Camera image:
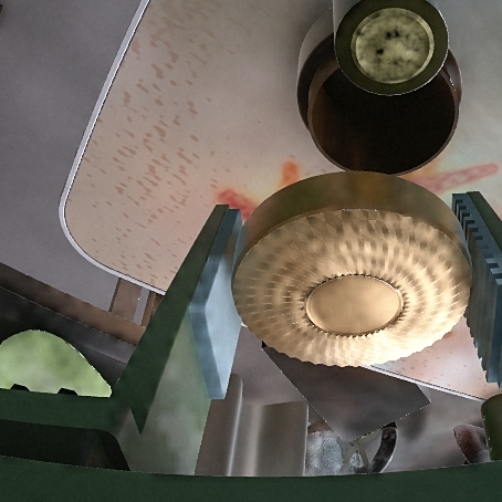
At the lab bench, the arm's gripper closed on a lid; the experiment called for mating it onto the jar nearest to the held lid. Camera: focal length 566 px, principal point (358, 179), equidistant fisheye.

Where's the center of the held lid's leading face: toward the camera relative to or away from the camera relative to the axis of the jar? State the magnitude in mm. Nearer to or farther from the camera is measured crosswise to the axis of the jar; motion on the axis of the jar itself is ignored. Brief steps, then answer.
Leading end at (351, 262), jar at (384, 117)
Gap along the axis ≈ 53.2 mm
Pushed straight on, it lands at (343, 137)
Its miss has a component of 15.1 px away from the camera
Scale that way ≈ 2.73 px/mm
Offset = 15.1 / 2.73 = 5.5 mm
Final answer: 5.5 mm away
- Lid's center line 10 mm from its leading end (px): (353, 294)
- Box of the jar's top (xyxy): [308, 48, 458, 178]
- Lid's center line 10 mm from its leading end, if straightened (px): (353, 294)
